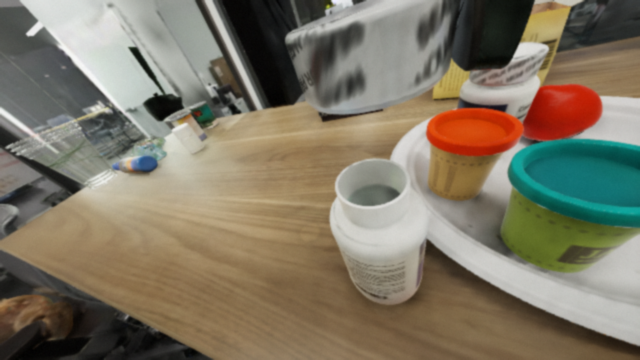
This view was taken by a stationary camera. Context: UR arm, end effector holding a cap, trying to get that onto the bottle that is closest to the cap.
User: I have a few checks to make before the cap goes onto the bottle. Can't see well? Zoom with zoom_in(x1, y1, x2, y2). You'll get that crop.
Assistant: zoom_in(220, 0, 540, 320)
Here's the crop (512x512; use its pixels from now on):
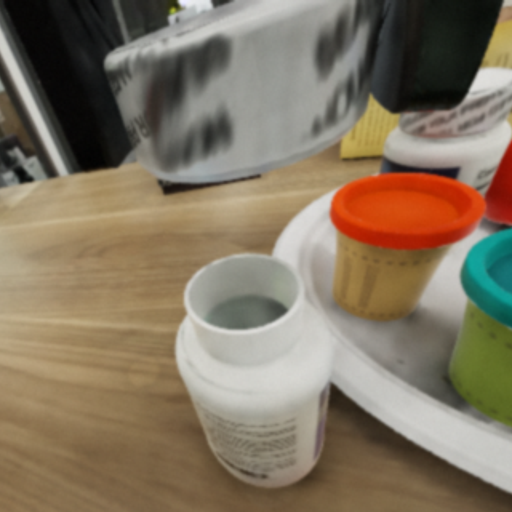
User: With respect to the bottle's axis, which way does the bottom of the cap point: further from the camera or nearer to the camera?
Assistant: Further
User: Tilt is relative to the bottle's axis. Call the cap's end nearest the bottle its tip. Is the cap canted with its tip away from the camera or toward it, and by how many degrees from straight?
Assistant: Tip away from the camera, 2°
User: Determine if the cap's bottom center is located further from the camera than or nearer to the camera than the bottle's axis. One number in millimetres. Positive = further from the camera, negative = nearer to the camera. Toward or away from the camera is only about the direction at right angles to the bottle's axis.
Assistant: -0.8
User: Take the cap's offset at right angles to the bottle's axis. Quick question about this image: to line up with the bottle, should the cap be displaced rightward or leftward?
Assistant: It should be displaced leftward.
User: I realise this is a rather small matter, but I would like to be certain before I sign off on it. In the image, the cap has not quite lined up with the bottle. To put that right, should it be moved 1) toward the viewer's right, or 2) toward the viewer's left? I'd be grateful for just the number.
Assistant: 2
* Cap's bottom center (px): (240, 135)
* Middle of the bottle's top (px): (240, 288)
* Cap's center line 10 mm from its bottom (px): (233, 70)
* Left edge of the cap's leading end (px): (142, 160)
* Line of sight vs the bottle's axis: 48°
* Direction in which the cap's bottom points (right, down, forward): [0.28, 0.72, 0.64]
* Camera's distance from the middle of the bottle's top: 8.3 cm
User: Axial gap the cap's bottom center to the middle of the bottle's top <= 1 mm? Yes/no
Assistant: No
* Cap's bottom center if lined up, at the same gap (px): (218, 139)
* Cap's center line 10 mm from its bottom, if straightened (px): (233, 70)
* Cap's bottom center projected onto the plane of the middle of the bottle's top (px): (256, 288)
